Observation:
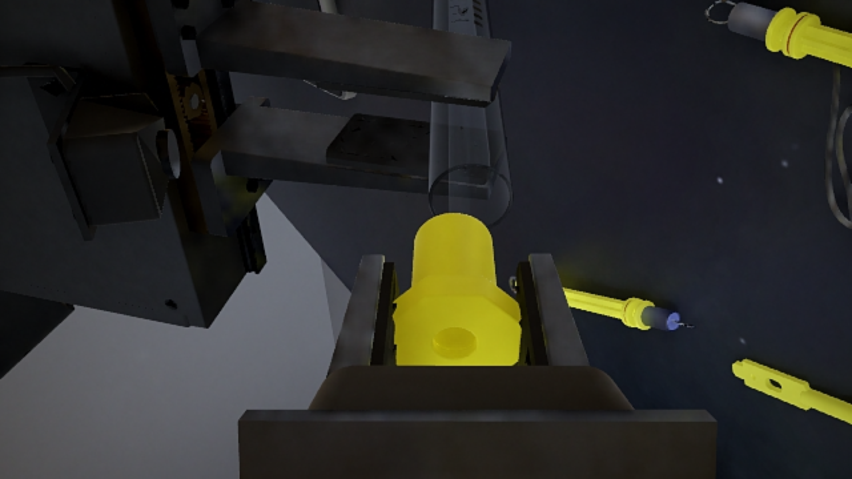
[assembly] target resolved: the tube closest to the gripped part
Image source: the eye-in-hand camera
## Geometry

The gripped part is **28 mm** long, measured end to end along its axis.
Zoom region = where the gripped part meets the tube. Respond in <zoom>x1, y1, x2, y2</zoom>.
<zoom>300, 100, 590, 390</zoom>
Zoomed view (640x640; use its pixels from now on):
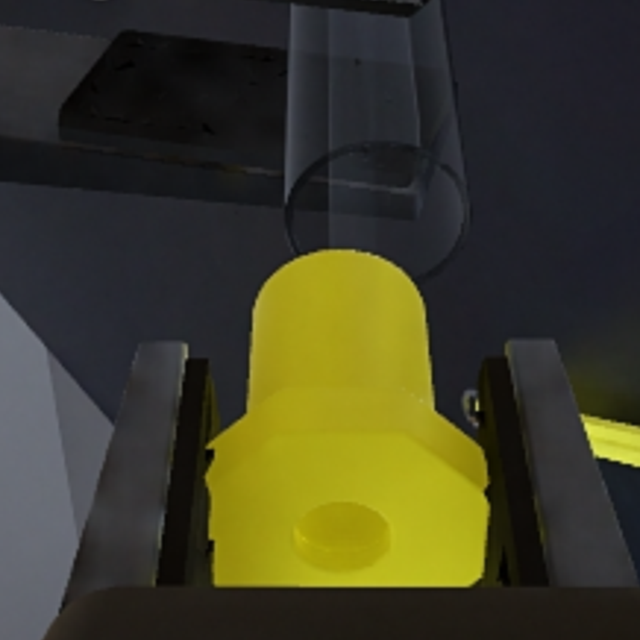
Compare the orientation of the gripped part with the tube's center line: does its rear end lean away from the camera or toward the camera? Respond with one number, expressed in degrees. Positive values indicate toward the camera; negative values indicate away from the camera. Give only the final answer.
+1
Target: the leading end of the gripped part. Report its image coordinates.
[338, 316]
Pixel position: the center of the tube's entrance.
[377, 221]
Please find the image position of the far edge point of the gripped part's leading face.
[342, 381]
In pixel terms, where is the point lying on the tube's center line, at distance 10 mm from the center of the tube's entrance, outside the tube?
[381, 283]
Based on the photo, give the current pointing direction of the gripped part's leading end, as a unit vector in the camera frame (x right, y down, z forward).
[0.02, -0.62, 0.78]
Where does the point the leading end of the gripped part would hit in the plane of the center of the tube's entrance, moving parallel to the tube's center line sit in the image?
[336, 223]
